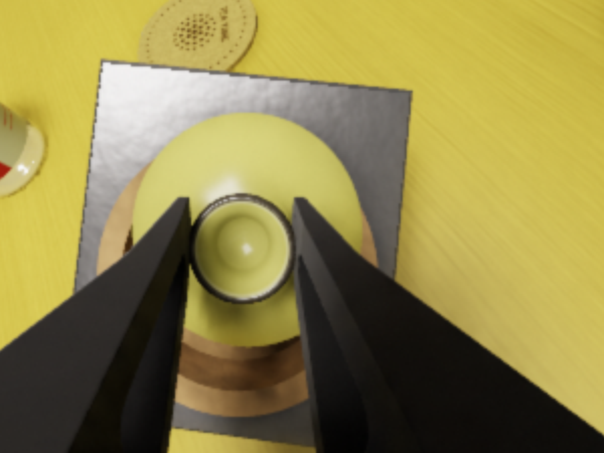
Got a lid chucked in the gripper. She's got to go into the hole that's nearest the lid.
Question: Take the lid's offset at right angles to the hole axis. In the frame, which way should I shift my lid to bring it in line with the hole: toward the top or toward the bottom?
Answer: bottom
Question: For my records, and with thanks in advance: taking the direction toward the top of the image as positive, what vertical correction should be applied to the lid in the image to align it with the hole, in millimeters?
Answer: -15.7 mm
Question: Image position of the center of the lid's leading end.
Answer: [245, 226]
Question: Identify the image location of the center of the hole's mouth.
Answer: [235, 272]
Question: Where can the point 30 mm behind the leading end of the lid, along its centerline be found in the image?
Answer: [242, 246]
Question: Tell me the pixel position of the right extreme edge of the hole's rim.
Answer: [352, 274]
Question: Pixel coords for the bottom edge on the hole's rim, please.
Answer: [235, 390]
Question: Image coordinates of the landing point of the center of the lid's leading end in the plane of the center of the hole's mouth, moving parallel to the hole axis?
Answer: [246, 225]
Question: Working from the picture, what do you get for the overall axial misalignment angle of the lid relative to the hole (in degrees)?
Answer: 2°
